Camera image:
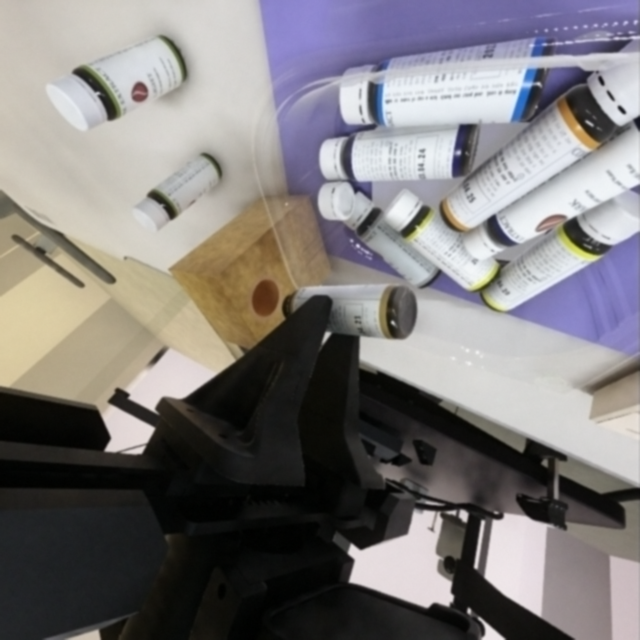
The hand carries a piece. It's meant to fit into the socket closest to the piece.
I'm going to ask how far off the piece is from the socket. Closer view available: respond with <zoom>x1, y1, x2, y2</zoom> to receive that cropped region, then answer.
<zoom>140, 180, 480, 520</zoom>
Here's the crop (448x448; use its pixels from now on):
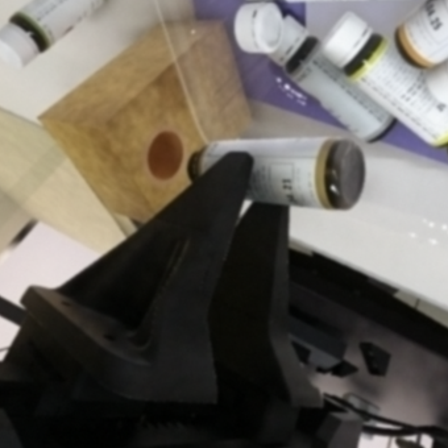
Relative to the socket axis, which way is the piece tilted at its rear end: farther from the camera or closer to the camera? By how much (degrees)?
10° closer
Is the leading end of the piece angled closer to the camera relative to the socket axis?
no
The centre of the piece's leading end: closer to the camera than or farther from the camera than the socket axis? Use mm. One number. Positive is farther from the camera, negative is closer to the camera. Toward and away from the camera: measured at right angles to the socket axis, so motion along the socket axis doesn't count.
-15.2
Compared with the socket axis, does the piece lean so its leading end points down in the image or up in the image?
down
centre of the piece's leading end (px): [200, 168]
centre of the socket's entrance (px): [166, 155]
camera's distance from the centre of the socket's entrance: 19.1 cm
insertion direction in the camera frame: [-0.84, -0.20, 0.51]
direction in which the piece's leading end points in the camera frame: [-0.75, -0.06, 0.66]
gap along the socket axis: 35.5 mm
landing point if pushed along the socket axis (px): [144, 155]
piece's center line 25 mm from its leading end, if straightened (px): [248, 178]
